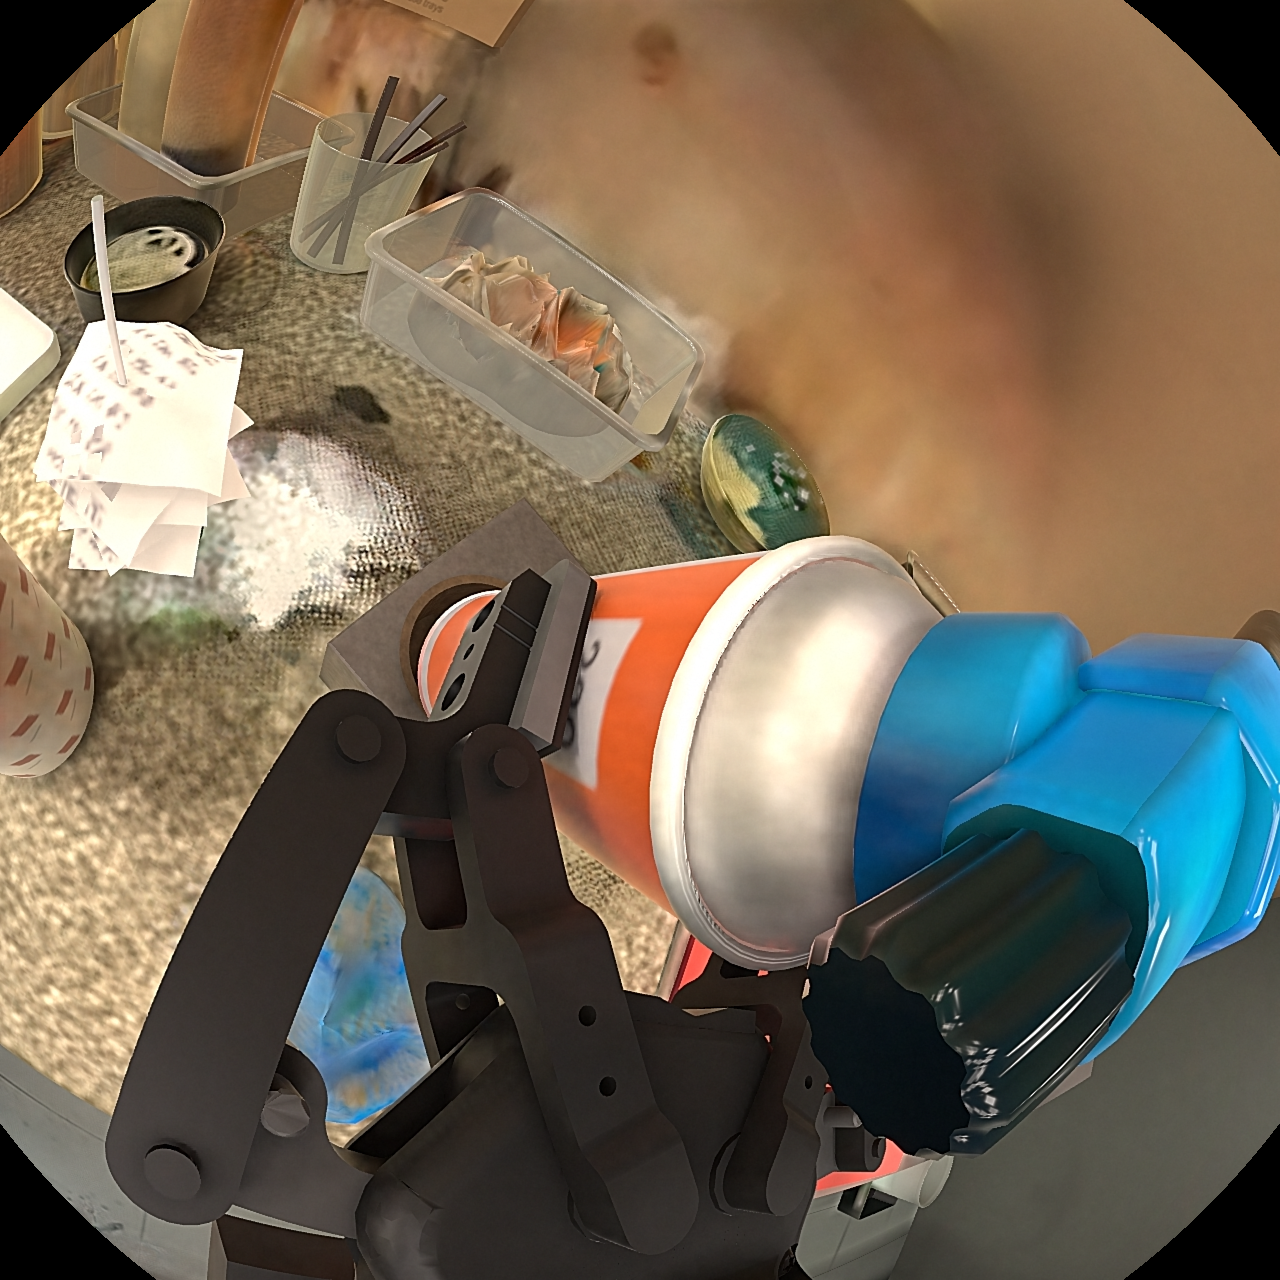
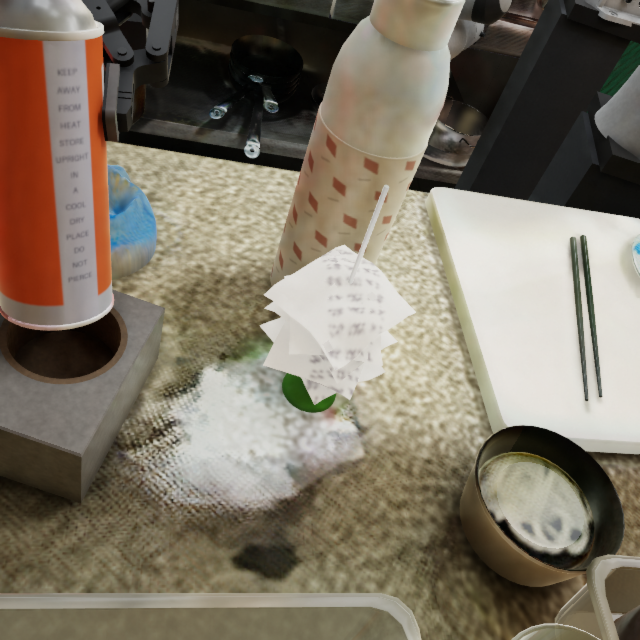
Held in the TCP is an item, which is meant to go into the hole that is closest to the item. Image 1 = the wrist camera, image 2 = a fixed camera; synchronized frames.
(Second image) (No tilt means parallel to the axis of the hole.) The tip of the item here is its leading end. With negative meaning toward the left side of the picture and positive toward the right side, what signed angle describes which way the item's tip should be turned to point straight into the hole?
-3°
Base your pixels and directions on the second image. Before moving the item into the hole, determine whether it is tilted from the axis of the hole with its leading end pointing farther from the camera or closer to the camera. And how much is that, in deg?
Closer, 19 degrees
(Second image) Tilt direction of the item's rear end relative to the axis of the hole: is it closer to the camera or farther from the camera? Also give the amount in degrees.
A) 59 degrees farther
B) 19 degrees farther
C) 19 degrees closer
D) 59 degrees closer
B
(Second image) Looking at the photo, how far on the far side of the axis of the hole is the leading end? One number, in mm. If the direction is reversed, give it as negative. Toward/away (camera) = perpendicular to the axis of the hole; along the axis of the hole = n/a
+11.7
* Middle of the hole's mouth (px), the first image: (485, 656)
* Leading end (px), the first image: (499, 674)
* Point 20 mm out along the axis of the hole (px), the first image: (502, 642)
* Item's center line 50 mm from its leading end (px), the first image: (548, 688)
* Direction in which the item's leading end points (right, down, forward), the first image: [-0.53, -0.03, 0.85]
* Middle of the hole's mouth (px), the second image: (65, 334)
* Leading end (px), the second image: (57, 303)
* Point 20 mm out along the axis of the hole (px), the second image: (64, 313)
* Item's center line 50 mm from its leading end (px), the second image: (51, 227)
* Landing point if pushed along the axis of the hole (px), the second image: (58, 320)
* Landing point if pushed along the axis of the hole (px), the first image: (485, 684)
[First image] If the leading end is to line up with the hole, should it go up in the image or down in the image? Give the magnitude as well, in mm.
Up, 12.2 mm
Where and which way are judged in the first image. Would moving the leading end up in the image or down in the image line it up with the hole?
Up
